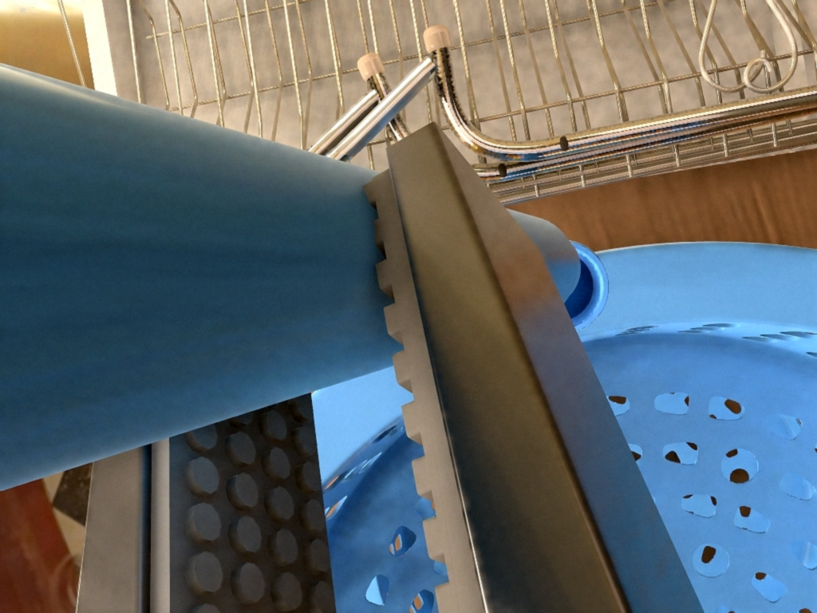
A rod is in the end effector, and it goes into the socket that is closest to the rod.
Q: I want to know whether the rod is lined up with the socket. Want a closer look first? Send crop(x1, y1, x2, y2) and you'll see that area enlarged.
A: crop(460, 160, 660, 360)
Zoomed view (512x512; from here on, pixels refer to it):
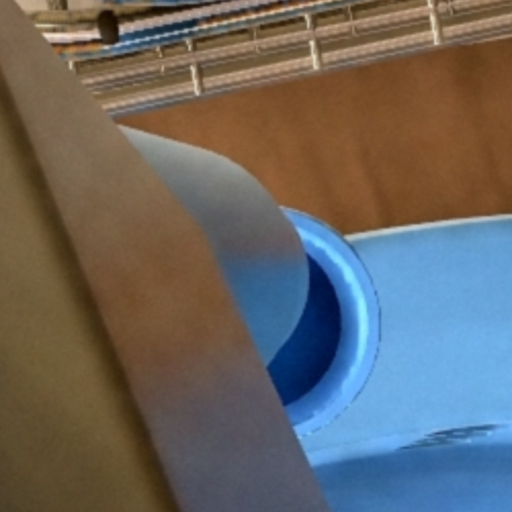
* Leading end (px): (209, 278)
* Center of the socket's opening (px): (259, 326)
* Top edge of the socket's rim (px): (259, 223)
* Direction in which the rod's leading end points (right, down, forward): [0.36, -0.05, 0.93]
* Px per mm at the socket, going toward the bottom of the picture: 10.6

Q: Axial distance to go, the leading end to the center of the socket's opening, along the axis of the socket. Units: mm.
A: Hard to tell from nearly end-on: roughly 3 to 23 mm. A side view would settle it.
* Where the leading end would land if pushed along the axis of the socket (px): (206, 280)

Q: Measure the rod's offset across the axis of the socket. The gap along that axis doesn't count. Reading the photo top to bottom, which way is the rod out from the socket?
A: Toward the top

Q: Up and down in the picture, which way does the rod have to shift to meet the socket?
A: Down

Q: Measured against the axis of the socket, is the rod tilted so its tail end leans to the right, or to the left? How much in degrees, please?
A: Hard to tell from this view: somewhere between 58° left and 1° right. A closer look or another angle would help.

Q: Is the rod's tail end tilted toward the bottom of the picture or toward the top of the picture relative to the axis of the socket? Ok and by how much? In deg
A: Unclear from this view: somewhere between 25° up and 34° down. A closer look or another angle would help.
